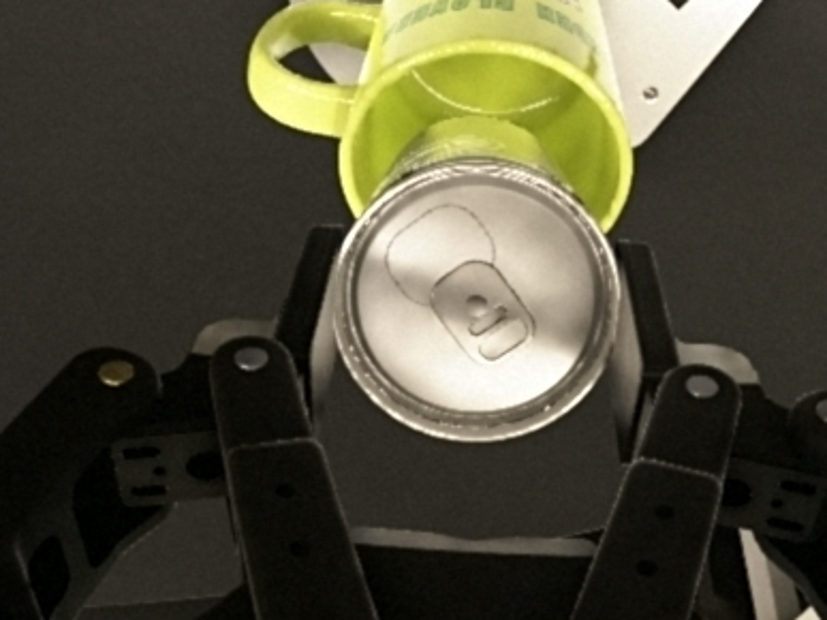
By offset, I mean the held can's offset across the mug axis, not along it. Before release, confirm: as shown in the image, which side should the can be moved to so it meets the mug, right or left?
Right
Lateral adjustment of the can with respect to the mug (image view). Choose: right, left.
Right
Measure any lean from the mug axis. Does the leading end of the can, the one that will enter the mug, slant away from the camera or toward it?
away
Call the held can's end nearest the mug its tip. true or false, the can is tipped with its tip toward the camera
false
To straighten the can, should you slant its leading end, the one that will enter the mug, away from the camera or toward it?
toward
